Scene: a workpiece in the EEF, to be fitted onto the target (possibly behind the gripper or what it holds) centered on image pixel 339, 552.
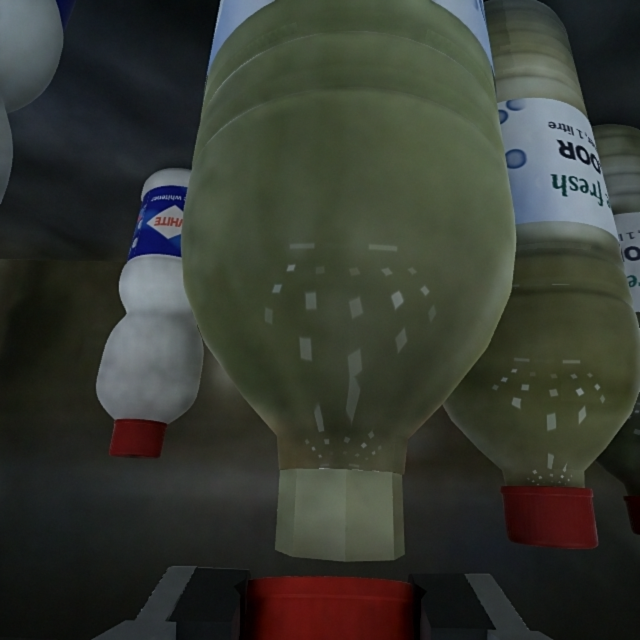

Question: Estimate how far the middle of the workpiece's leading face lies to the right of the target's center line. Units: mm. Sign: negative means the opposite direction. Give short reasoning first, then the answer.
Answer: Leading end at (329, 583), target at (339, 552)
Gap along the axis ≈ 5.0 mm
Pushed straight on, it lands at (329, 553)
Its miss has a component of 9.2 px left
Scale that way ≈ 5.15 px/mm
Offset = 9.2 / 5.15 = 1.8 mm
So: -1.8
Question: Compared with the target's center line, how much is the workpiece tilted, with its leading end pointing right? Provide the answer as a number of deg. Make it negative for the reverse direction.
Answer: -1
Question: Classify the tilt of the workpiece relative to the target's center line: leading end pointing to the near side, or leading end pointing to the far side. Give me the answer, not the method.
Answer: Far side
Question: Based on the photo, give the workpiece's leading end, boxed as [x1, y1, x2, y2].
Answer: [245, 575, 413, 589]
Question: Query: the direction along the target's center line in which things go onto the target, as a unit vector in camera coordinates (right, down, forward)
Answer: [0.04, -0.93, 0.37]
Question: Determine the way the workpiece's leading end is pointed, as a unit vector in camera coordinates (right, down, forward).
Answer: [0.02, -0.82, 0.58]
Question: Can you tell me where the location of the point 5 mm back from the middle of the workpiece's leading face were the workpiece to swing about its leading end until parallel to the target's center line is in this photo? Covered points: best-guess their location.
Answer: (328, 615)
